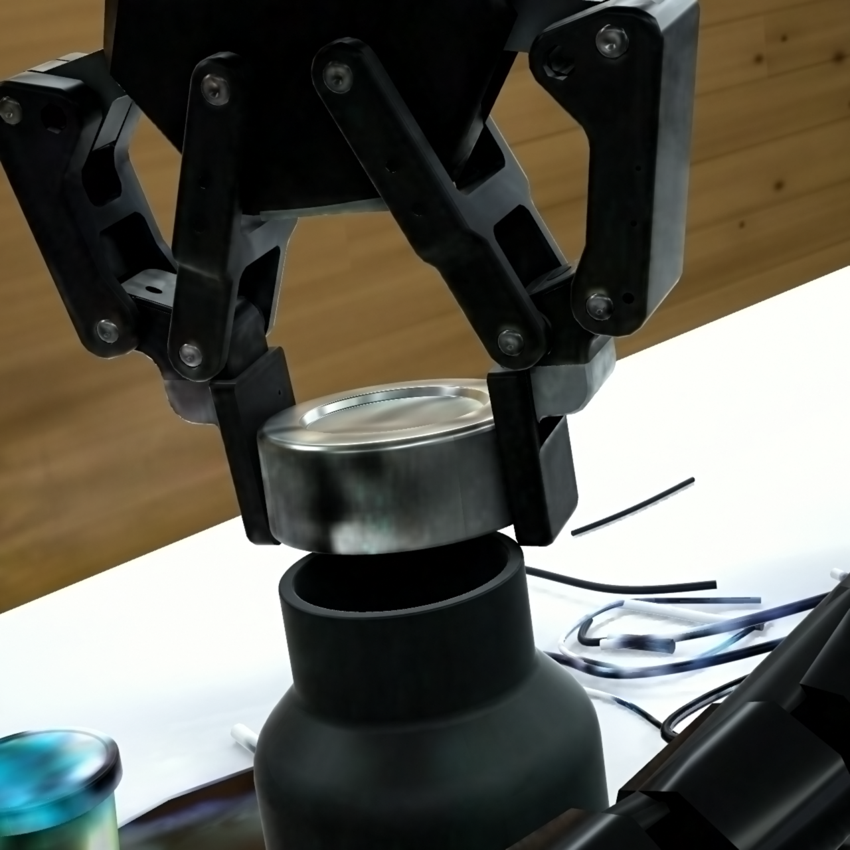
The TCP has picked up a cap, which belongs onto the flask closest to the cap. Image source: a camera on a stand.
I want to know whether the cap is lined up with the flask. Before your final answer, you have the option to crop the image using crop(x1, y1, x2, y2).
crop(110, 250, 640, 780)
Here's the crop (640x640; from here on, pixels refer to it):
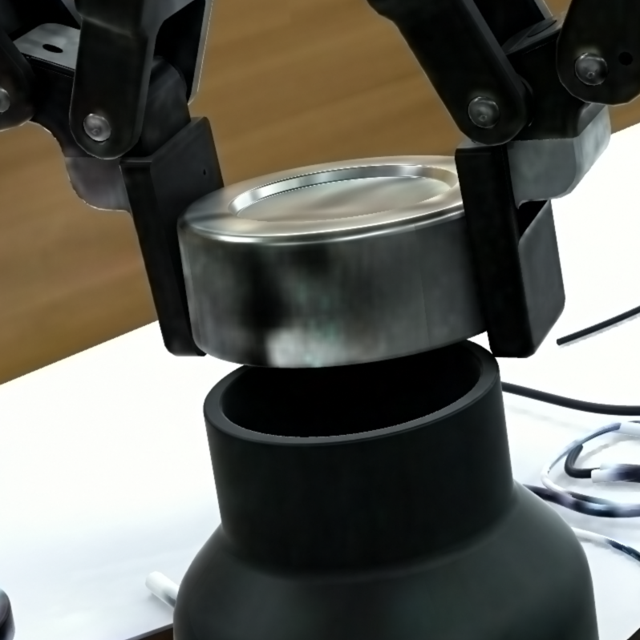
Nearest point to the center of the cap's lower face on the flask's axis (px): [346, 354]
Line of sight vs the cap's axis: 74°
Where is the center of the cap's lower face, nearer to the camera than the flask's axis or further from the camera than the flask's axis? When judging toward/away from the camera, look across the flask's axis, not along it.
Further
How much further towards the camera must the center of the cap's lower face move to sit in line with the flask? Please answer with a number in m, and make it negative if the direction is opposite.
0.0176
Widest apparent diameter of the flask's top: 299 px
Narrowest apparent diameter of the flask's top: 108 px
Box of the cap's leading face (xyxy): [193, 270, 524, 369]
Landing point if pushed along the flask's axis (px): [362, 343]
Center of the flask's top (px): [350, 383]
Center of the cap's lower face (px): [358, 316]
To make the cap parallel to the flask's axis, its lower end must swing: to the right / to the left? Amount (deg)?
1° right
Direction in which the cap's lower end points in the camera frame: [0.12, 0.97, 0.22]
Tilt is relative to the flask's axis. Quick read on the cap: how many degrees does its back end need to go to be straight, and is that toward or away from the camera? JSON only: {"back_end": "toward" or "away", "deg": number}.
{"back_end": "toward", "deg": 4}
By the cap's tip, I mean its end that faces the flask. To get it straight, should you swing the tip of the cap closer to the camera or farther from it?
farther
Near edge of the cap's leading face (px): [366, 364]
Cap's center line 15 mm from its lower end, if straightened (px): [347, 233]
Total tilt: 4°
